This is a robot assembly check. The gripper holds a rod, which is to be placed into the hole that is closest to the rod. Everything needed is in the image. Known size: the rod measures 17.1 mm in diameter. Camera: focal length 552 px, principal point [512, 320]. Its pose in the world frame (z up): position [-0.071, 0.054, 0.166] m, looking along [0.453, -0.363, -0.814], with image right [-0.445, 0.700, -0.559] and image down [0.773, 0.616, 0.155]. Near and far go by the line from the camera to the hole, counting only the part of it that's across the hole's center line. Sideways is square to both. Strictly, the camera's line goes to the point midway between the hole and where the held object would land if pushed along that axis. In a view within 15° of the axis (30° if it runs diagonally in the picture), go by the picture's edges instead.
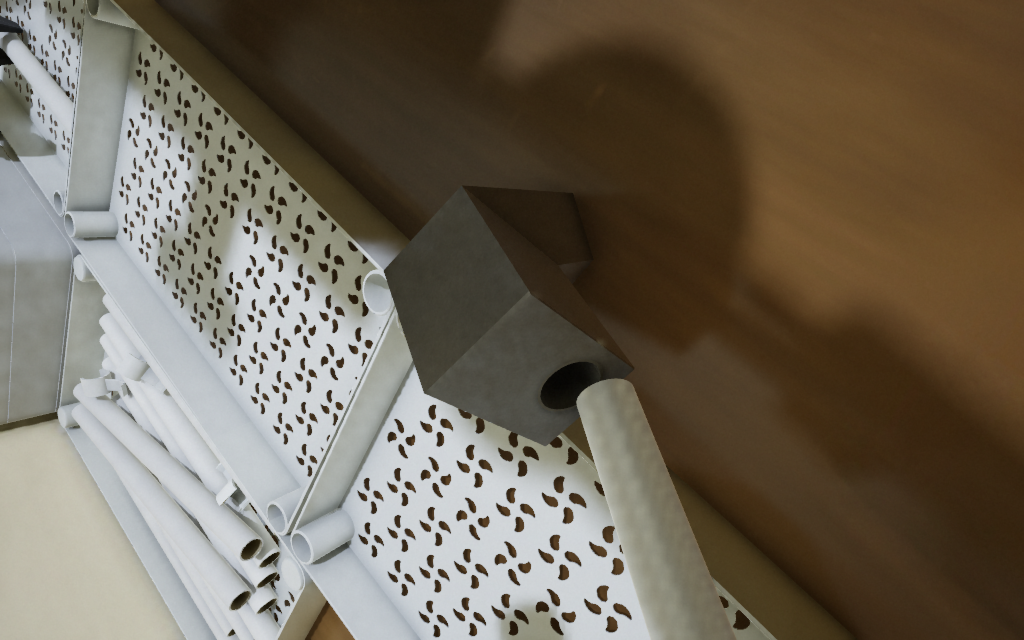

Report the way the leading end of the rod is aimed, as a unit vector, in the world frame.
[-0.18, -0.82, -0.55]
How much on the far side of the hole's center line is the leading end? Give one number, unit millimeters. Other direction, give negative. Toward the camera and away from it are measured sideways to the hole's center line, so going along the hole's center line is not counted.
6
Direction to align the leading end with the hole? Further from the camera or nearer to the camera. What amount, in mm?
Nearer, 6 mm
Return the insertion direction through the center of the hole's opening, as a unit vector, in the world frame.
[0.00, -0.88, -0.48]
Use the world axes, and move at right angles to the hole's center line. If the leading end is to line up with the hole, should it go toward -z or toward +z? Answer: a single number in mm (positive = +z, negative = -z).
8
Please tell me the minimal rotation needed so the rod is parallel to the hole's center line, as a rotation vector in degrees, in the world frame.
[-5, -5, 9]
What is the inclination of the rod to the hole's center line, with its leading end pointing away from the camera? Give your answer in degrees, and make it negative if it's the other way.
-2
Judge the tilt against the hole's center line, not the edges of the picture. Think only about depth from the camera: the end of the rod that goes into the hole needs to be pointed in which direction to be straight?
Away from the camera
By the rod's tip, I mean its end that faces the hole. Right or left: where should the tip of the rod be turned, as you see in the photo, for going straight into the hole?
left
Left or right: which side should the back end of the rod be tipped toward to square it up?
Right
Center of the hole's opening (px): [570, 386]
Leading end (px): [605, 396]
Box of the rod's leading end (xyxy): [576, 378, 633, 413]
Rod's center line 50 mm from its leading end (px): [669, 575]
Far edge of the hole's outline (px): [581, 402]
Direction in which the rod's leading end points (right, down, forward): [-0.18, -0.73, 0.66]
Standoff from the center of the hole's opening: 5 mm
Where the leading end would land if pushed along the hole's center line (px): [597, 385]
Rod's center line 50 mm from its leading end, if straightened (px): [708, 555]
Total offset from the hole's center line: 9 mm
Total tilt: 12°
